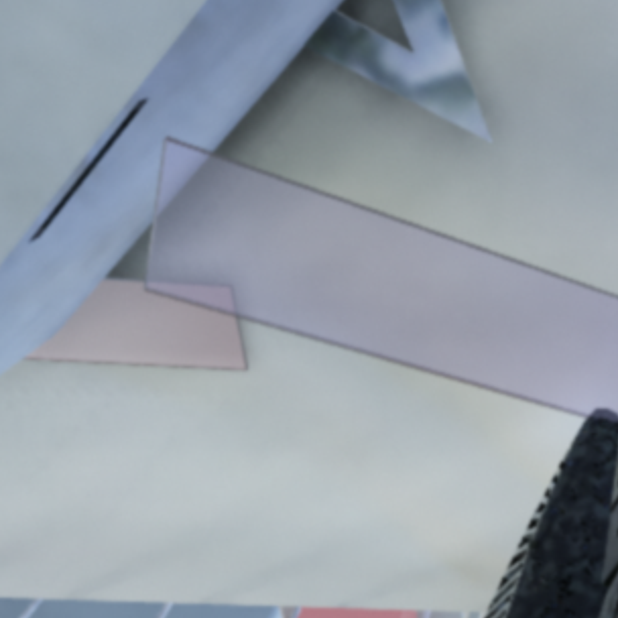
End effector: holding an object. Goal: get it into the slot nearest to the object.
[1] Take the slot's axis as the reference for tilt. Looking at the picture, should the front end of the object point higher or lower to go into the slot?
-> higher
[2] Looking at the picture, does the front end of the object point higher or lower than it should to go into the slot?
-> lower
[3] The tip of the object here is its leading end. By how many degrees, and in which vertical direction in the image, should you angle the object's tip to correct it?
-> 24° up
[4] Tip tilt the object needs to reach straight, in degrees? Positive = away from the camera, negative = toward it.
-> -9°
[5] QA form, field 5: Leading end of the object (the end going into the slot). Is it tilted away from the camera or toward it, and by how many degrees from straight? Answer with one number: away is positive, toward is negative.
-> 9°
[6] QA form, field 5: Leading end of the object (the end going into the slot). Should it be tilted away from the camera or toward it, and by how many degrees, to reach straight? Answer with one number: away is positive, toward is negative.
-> -9°
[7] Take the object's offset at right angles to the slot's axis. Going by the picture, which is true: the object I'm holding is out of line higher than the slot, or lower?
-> higher
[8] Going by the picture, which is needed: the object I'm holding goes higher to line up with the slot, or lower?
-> lower
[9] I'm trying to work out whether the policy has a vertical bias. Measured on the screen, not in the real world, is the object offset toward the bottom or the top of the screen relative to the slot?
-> Top
